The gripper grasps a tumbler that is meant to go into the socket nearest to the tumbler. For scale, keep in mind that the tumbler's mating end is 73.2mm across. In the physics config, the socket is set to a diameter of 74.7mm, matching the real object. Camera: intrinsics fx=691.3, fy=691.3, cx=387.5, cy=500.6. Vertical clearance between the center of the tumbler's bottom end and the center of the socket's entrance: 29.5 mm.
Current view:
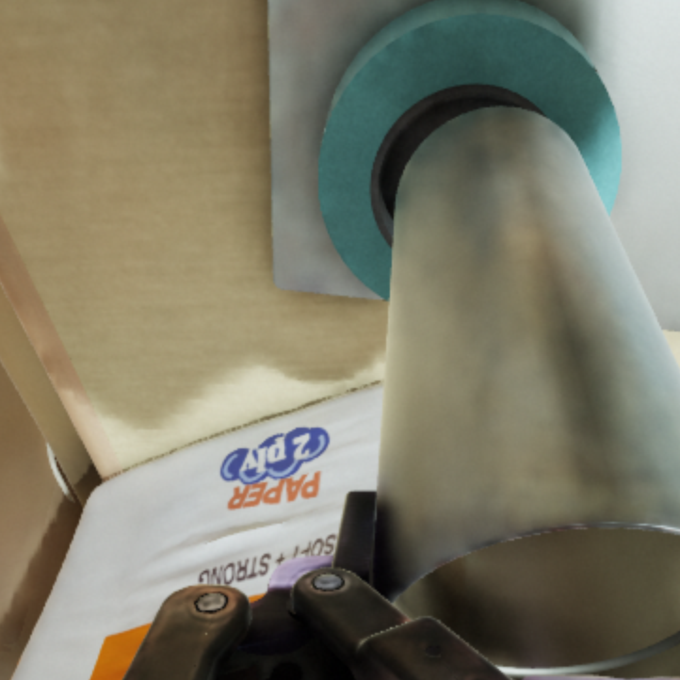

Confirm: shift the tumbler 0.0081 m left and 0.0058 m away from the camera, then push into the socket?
Yes. It's already straight, so go ahead.
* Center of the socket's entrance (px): (467, 192)
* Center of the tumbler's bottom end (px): (490, 207)
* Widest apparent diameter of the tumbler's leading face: 198 px
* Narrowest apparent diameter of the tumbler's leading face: 178 px
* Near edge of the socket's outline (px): (452, 96)
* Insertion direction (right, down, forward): [0.02, -0.75, 0.66]
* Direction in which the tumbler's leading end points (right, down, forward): [0.02, -0.75, 0.66]
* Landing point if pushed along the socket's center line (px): (484, 173)
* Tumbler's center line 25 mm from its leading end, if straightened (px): (495, 240)
